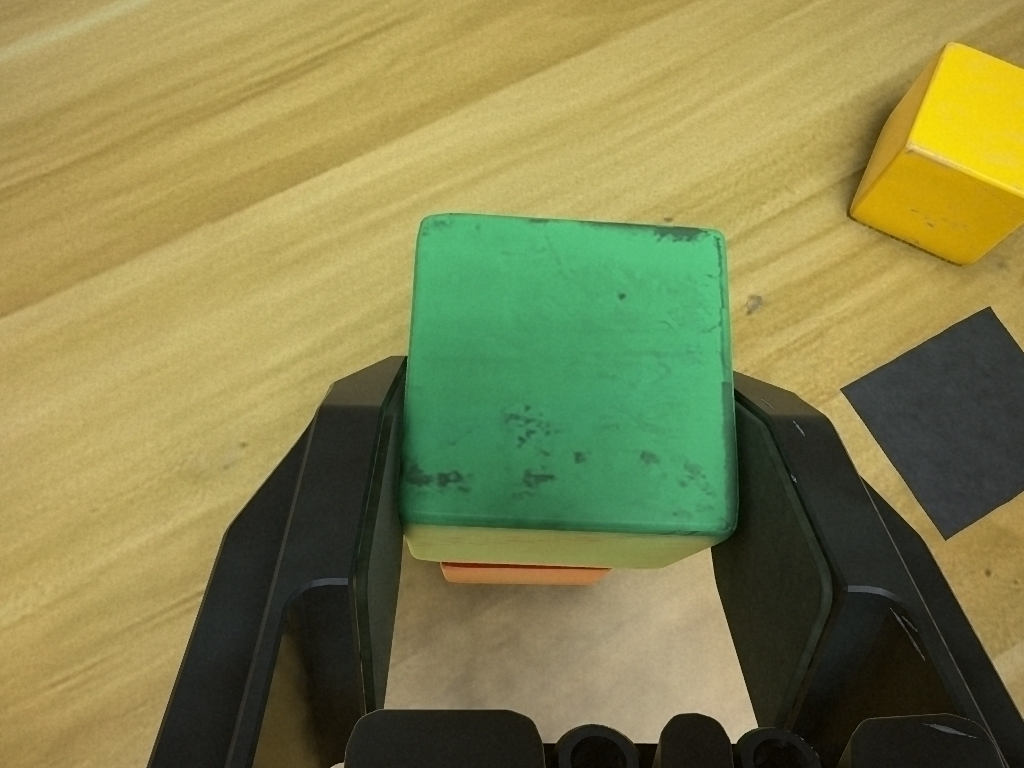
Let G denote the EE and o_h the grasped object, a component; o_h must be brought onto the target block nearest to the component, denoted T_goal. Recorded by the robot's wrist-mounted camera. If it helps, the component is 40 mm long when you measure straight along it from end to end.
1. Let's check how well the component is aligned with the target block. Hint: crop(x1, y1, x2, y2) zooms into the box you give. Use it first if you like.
crop(350, 200, 850, 700)
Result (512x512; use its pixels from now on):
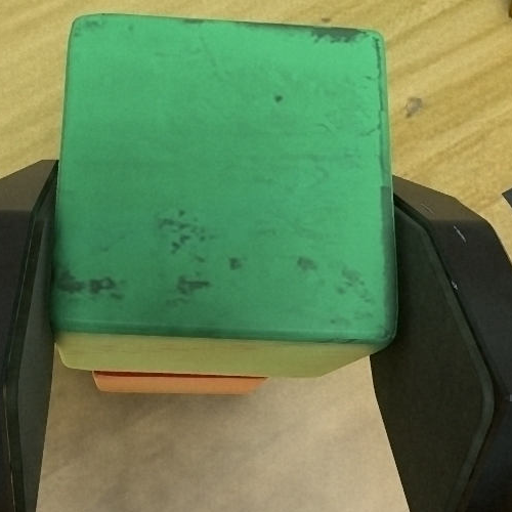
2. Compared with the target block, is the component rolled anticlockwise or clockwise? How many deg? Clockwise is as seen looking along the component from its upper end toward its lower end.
clockwise, 1°
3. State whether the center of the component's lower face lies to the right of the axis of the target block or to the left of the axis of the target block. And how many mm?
left, 1.7 mm
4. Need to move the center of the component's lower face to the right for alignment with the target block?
yes
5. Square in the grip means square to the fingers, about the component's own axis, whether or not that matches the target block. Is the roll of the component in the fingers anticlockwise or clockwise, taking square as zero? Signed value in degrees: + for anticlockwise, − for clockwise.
-1
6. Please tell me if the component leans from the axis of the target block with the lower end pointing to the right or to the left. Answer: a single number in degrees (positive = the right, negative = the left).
-1
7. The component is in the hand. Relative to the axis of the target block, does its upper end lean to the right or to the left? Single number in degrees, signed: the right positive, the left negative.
1
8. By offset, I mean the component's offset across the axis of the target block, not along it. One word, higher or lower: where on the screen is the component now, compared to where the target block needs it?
lower
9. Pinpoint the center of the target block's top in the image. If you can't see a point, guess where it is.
[183, 287]
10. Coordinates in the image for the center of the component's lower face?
[195, 248]
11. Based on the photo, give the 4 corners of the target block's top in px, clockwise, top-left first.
[97, 200], [269, 204], [274, 378], [90, 376]
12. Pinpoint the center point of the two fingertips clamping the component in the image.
[207, 176]
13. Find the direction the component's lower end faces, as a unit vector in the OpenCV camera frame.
[-0.06, 0.30, 0.95]
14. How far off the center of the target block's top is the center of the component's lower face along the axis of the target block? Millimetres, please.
Can't tell exactly when looking along the axis: probably 54 to 75 mm. A side view would help.
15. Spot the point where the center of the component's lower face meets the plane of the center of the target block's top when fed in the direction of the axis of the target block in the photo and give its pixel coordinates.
[176, 312]
